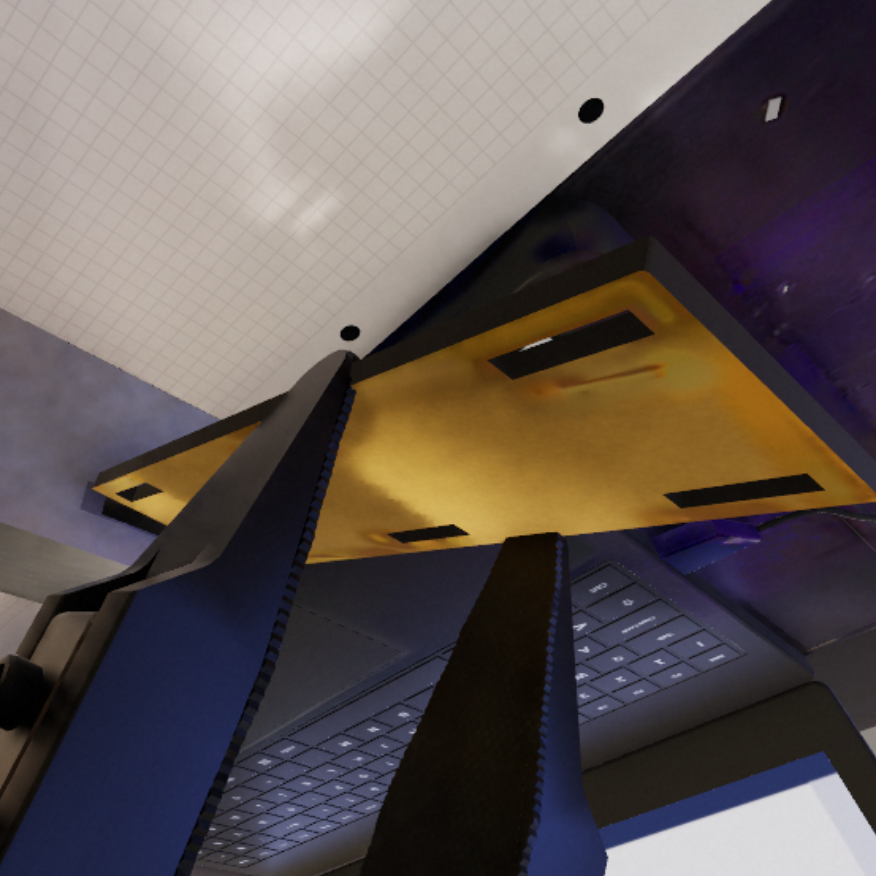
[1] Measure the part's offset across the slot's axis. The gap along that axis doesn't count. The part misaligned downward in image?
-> No
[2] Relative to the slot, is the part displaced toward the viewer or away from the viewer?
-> Toward the viewer
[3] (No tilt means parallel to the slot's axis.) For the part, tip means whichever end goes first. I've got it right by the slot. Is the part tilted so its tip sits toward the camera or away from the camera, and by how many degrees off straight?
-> Tip away from the camera, 7°
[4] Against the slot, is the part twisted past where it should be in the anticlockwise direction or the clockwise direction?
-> clockwise
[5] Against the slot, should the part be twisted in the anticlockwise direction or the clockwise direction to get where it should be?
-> anticlockwise
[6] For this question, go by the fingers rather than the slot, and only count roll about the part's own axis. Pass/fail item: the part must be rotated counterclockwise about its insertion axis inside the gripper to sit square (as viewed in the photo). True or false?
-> False
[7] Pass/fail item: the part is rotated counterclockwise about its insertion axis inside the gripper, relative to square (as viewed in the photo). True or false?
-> True
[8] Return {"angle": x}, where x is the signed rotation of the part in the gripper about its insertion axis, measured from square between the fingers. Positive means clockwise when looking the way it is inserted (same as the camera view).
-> {"angle": -5}
